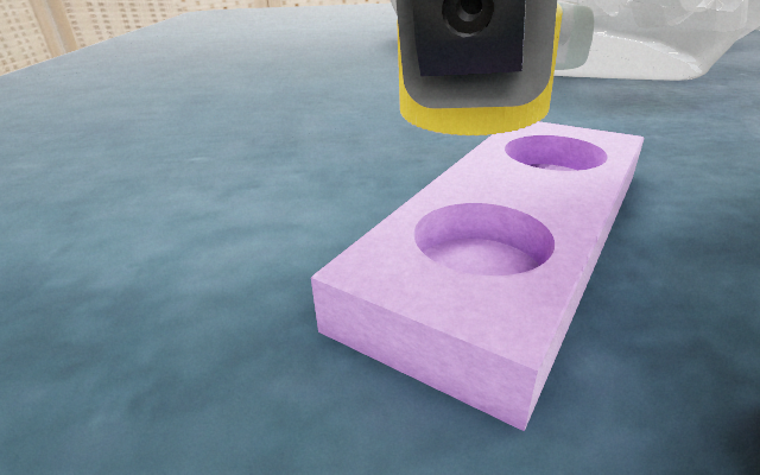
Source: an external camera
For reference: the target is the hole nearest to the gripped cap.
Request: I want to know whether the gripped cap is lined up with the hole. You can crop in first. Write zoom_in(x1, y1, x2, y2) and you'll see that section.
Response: zoom_in(300, 0, 600, 300)
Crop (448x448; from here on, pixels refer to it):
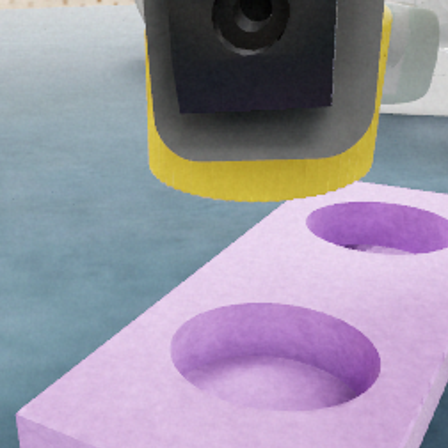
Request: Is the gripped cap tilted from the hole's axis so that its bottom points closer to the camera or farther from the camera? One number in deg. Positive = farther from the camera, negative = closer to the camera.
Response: 4
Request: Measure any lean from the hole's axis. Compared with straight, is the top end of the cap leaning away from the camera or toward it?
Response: Toward
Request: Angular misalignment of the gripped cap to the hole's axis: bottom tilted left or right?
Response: Right
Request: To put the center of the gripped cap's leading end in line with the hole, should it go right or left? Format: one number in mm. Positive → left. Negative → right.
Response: -4.7
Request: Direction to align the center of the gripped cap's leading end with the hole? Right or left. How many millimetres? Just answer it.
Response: Right, 4.7 mm
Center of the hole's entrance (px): x=272, y=350
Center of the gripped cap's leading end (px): x=257, y=160
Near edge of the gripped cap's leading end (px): x=251, y=203
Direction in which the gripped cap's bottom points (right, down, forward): [0.07, 0.81, 0.58]
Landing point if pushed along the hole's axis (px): x=242, y=345
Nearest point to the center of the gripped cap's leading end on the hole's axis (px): x=292, y=162
